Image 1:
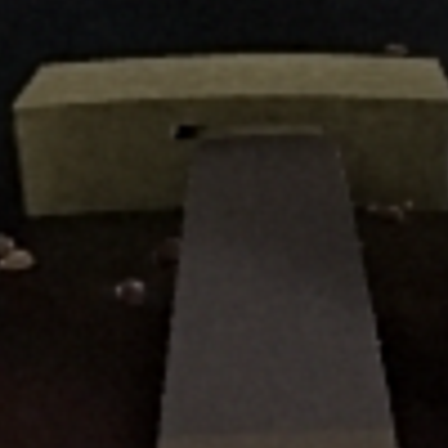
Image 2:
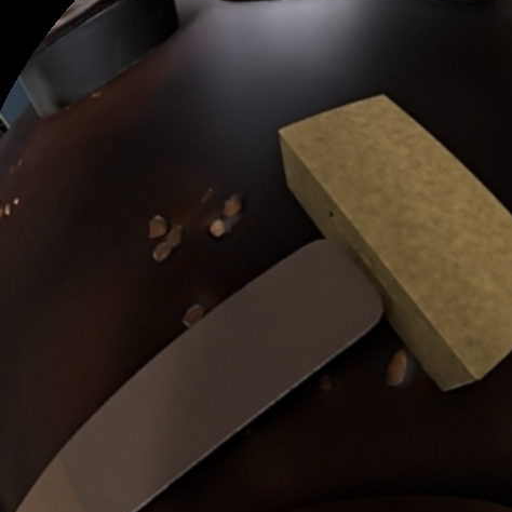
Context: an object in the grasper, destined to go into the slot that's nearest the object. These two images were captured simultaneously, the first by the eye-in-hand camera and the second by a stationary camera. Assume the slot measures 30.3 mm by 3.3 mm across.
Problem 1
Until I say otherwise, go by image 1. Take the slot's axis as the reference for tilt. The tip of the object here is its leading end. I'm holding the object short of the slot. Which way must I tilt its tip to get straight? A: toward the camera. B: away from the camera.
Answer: B
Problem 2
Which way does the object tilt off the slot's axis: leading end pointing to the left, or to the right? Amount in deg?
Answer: 2 deg left
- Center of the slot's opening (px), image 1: (248, 131)
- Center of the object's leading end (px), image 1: (264, 136)
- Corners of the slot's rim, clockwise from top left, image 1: (172, 126), (324, 124), (324, 138), (173, 140)
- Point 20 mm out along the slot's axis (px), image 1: (246, 159)
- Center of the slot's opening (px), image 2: (361, 253)
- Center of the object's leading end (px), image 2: (360, 268)
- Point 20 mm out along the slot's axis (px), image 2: (293, 295)
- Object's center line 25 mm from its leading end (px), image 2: (277, 327)
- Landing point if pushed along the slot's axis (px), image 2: (368, 264)
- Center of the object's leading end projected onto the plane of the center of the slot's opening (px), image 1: (264, 133)
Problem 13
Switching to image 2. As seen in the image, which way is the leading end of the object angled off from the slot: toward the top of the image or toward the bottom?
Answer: top
